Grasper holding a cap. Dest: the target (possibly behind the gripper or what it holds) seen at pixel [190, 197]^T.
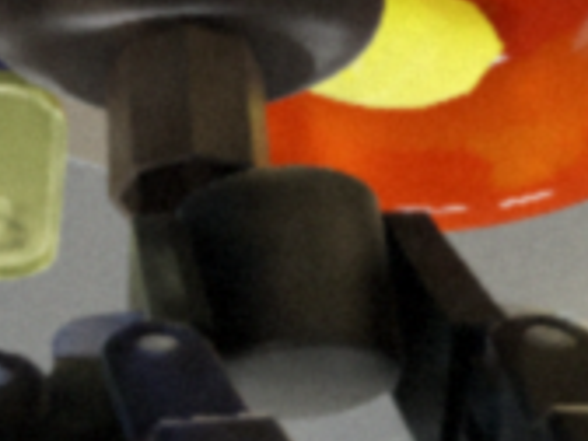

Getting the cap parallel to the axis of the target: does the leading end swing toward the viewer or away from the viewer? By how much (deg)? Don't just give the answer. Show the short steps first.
If it were straight, the cap would be seen about 61° from end-on
It's seen about 61° from end-on
Its back end leans 61 - 61 = 0°
=> 0 deg
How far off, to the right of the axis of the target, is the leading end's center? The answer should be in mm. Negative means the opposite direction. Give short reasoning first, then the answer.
Leading end at [273, 219], target at [190, 197]
Gap along the axis ≈ 7.8 mm
Pushed straight on, it lands at [268, 173]
Its miss has a component of 79.4 px to the right
Scale that way ≈ 6.67 px/mm
Offset = 79.4 / 6.67 = 11.9 mm
=> 11.9
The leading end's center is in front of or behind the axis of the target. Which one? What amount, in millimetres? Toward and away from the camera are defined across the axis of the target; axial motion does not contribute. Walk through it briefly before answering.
Leading end at [273, 219], target at [190, 197]
Gap along the axis ≈ 7.8 mm
Pushed straight on, it lands at [268, 173]
Its miss has a component of 17.6 px toward the viewer
Scale that way ≈ 3.37 px/mm
Offset = 17.6 / 3.37 = 5.2 mm
=> In front, 5.2 mm
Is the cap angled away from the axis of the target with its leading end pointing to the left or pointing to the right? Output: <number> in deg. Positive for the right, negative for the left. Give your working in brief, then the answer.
Leading end at [273, 219]
20 mm back along its center line: [287, 345]
If it were straight, that would be at [285, 345]
The difference has a component of 2.0 px to the right
At about 7.37 px/mm, that's 2.0 / 7.37 = 0.3 mm
Its back end leans asin(0.3 / 20) = 1° that way, so its leading end points to the left
=> -1
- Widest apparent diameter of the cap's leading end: 210 px
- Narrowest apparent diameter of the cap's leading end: 101 px
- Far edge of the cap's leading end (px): [273, 266]
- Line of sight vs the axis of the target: 60 deg
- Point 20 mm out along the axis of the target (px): [197, 315]
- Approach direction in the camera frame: [0.00, -0.89, 0.46]
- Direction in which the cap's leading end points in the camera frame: [-0.01, -0.89, 0.46]
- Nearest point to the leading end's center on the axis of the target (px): [193, 242]
